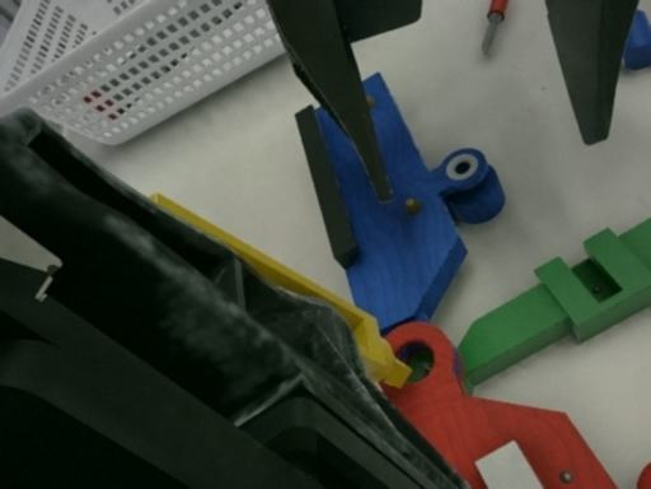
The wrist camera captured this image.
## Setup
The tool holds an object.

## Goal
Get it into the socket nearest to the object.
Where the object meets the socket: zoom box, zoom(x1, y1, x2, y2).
zoom(320, 320, 480, 480)
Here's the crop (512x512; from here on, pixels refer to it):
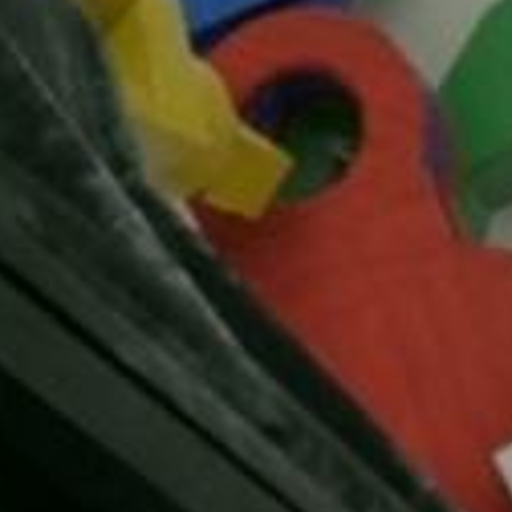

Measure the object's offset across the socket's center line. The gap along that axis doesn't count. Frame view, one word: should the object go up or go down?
up

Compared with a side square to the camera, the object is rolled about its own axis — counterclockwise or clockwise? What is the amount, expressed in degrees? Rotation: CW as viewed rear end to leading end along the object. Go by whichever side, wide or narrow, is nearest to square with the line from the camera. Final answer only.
Clockwise, 11.6°

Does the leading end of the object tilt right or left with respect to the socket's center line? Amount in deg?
Right, 6.2°

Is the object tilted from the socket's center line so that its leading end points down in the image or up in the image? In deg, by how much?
Up, 5.8°

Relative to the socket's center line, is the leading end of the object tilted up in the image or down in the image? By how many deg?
Up, 5.8°
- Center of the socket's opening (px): x=293, y=130
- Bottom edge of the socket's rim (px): x=300, y=200
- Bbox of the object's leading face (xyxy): [189, 110, 296, 217]
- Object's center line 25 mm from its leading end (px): x=142, y=117
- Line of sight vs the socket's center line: 28.8°
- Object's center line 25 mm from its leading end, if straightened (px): x=161, y=91
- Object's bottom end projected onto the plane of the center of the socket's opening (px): x=272, y=189
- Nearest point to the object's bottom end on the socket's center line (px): x=264, y=102
